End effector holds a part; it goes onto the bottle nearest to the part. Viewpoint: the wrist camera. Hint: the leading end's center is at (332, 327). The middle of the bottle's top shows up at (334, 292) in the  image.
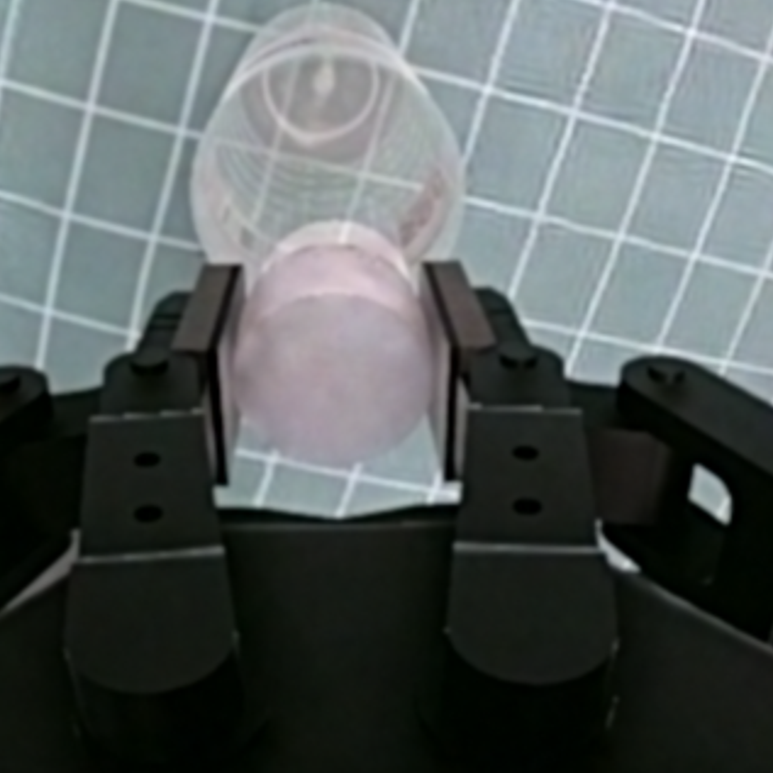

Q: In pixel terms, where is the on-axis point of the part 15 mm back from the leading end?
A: (333, 367)
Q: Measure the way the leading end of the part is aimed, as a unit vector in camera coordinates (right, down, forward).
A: [-0.03, -0.26, 0.96]
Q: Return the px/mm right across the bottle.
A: 5.8
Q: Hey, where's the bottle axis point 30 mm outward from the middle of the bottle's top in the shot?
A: (340, 372)
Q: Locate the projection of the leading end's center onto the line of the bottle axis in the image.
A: (335, 300)
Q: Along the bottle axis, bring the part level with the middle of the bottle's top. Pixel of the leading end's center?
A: (331, 318)
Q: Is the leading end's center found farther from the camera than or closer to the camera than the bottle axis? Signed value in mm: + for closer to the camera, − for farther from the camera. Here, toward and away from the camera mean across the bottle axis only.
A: -4.9
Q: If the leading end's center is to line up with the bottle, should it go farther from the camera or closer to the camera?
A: closer
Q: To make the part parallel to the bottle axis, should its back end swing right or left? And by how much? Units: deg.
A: 1 deg right
